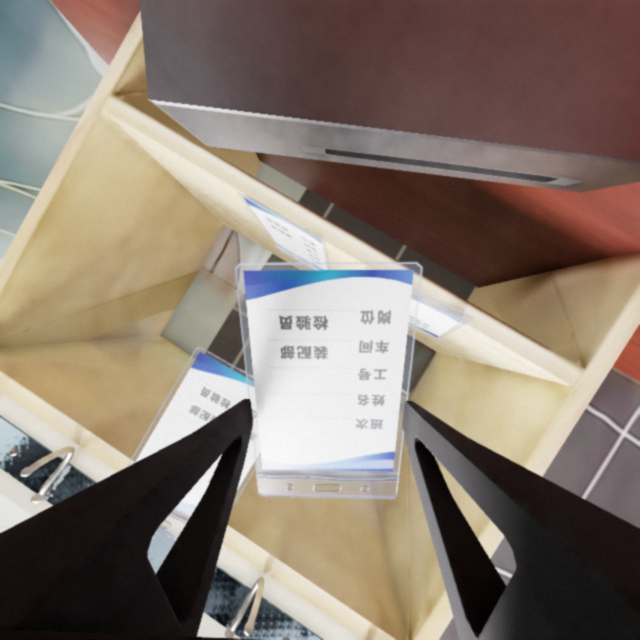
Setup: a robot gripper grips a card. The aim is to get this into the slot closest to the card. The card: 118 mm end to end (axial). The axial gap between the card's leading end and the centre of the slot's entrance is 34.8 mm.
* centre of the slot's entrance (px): (440, 165)
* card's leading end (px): (327, 262)
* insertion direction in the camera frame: [0.12, -0.94, -0.31]
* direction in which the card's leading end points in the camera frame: [-0.01, -0.96, -0.29]
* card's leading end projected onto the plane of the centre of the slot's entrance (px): (341, 154)
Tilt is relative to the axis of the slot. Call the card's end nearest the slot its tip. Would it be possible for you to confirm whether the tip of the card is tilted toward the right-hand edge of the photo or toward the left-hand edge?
It is tilted toward the left-hand edge.
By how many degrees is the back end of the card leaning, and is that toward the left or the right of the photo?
7°, toward the right.
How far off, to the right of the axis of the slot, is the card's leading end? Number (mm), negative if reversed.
-32
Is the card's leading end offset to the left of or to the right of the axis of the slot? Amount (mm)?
left, 32 mm
